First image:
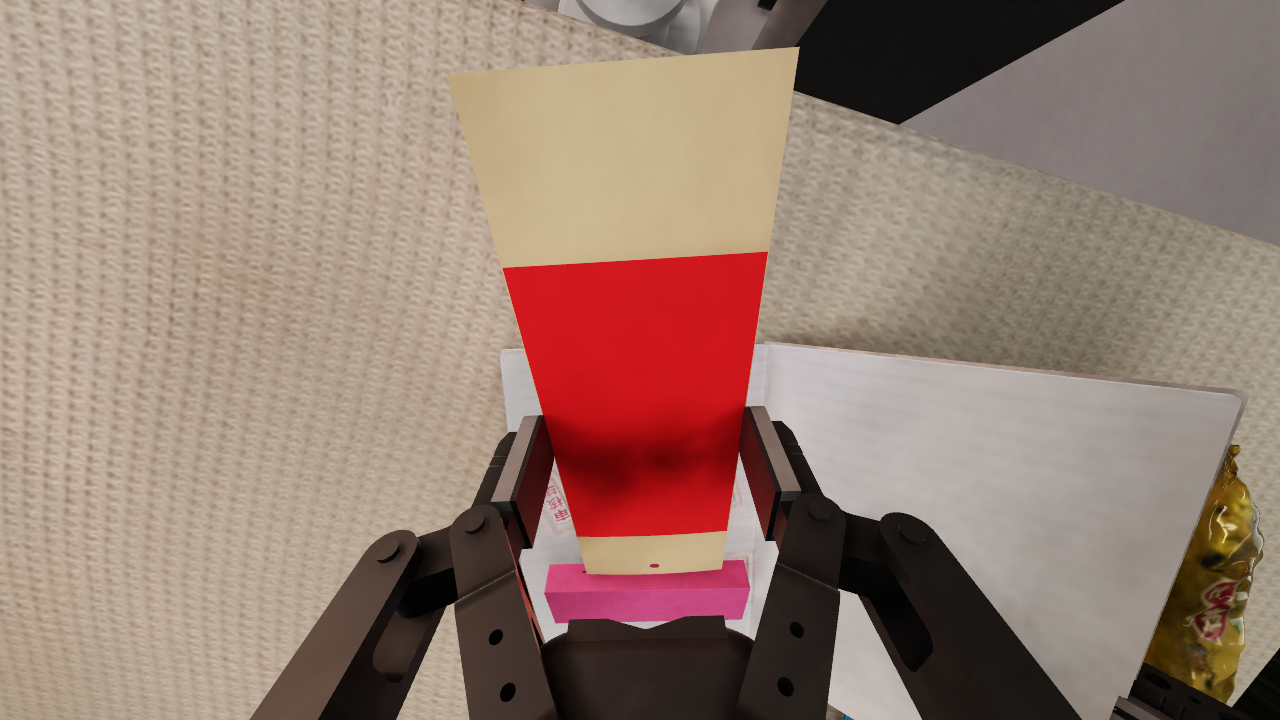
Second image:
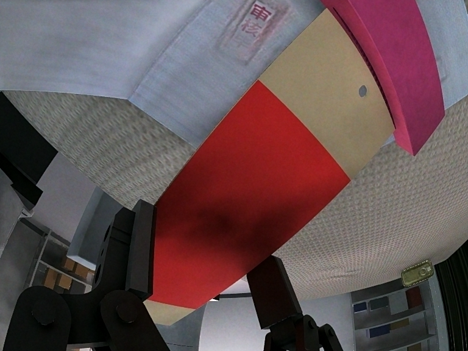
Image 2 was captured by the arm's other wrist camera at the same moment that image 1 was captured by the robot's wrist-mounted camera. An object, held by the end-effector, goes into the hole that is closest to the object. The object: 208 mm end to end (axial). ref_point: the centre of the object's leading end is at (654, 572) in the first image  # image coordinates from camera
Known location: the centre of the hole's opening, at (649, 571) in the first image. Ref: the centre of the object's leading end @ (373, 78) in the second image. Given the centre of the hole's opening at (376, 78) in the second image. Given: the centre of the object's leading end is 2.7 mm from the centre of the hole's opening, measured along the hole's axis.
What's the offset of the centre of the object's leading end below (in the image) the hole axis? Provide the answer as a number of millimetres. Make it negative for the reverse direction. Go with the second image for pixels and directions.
-0.8
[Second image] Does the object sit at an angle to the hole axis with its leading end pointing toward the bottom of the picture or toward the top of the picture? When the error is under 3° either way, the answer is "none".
none
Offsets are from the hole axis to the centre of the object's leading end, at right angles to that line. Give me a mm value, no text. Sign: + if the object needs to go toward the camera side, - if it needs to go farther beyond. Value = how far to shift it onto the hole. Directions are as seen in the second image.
-3.1
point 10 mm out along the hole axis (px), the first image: (648, 561)
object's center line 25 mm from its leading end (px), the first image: (652, 547)
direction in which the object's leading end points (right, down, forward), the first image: [0.05, 0.81, 0.58]
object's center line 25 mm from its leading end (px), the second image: (337, 120)
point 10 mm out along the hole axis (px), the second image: (362, 93)
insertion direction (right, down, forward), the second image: [0.67, -0.69, -0.28]
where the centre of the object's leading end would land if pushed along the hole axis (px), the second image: (377, 74)
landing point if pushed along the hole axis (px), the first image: (654, 575)
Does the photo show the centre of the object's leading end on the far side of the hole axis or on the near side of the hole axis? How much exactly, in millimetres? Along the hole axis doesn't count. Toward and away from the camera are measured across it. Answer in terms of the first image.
1.8 mm to the near side
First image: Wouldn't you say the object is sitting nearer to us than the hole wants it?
Yes
